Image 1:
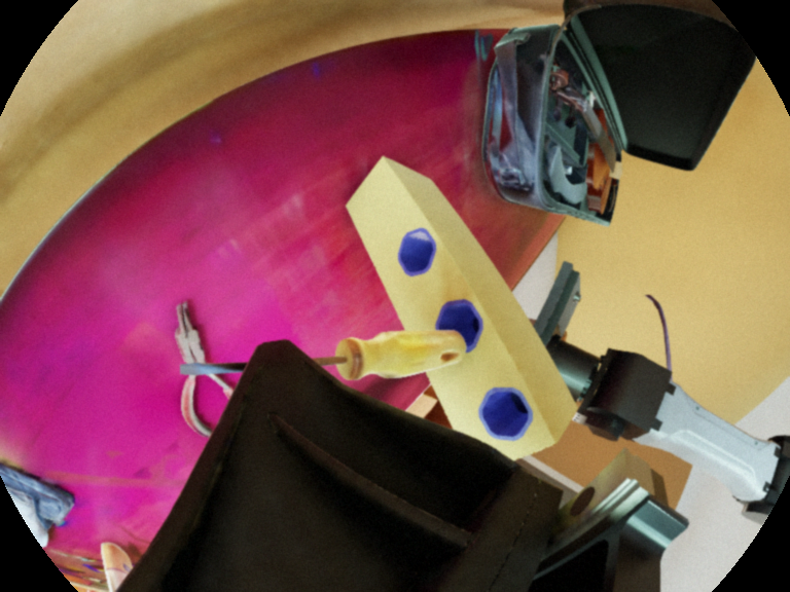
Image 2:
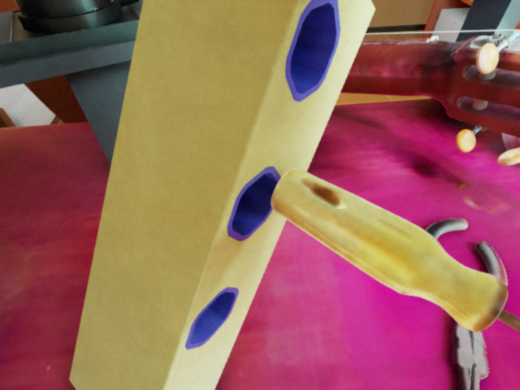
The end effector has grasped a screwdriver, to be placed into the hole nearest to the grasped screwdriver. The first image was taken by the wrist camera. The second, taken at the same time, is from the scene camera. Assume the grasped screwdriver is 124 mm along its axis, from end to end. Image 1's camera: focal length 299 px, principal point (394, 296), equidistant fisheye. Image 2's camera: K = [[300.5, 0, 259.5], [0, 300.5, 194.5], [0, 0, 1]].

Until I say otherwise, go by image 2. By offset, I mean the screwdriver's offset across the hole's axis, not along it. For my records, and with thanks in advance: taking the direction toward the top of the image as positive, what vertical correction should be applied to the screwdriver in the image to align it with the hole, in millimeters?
-10 mm

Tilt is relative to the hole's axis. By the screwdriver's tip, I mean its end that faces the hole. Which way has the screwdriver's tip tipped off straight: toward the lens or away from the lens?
Toward the lens, by 2.0°.

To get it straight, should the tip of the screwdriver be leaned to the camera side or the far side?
Lean it 2.0° to the far side.

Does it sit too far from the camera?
Yes.
